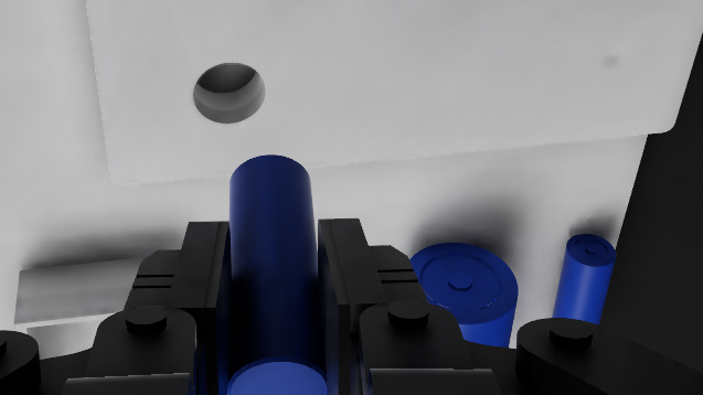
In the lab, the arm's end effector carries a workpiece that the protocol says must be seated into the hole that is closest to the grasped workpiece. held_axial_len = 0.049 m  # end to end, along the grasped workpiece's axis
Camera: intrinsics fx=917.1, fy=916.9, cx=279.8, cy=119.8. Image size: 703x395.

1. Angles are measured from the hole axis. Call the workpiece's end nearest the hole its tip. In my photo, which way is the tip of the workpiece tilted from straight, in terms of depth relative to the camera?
Toward the camera
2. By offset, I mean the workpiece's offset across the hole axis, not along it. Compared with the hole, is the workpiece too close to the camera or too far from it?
Too close
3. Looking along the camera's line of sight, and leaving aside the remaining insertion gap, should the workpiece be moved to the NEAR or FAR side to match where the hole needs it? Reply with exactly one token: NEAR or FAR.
FAR
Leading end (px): [270, 184]
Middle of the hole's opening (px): [229, 93]
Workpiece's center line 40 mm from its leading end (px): [277, 346]
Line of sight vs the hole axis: 34°
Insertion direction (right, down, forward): [-0.15, -0.57, 0.81]
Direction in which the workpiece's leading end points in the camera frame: [-0.04, -0.61, 0.79]
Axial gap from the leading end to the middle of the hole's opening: 41.6 mm
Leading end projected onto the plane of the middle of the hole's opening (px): [245, 74]
